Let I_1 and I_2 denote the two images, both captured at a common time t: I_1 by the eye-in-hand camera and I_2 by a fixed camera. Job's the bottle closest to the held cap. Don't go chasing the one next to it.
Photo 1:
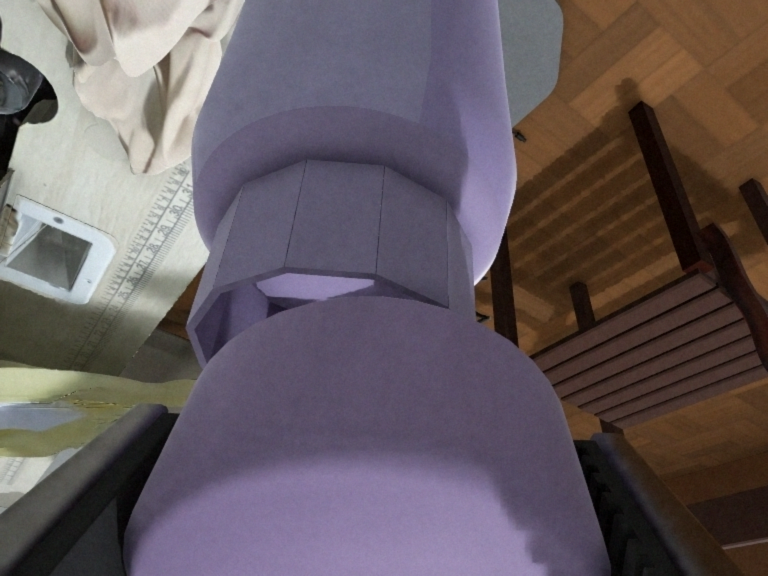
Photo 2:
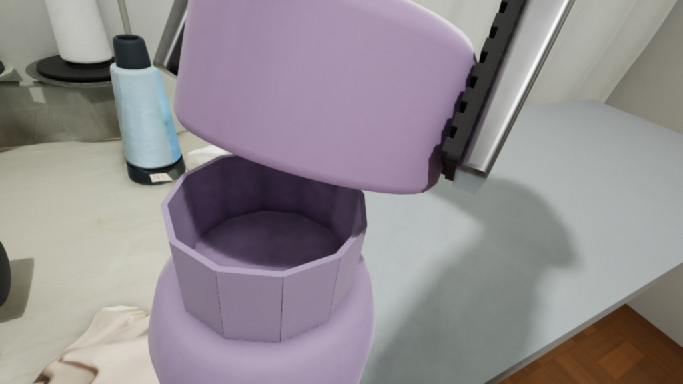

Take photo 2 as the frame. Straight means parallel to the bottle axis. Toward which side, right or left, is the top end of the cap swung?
right
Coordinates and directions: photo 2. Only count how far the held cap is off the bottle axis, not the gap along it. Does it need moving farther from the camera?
Yes.
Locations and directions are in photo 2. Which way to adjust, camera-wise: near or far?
Far.
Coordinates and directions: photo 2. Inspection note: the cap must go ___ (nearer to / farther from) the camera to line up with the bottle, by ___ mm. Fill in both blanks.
Farther from, 1.9 mm
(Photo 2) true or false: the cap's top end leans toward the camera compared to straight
false
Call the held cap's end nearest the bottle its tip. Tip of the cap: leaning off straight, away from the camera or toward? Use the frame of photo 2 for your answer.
Toward
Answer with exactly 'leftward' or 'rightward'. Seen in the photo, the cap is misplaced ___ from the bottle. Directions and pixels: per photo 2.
rightward
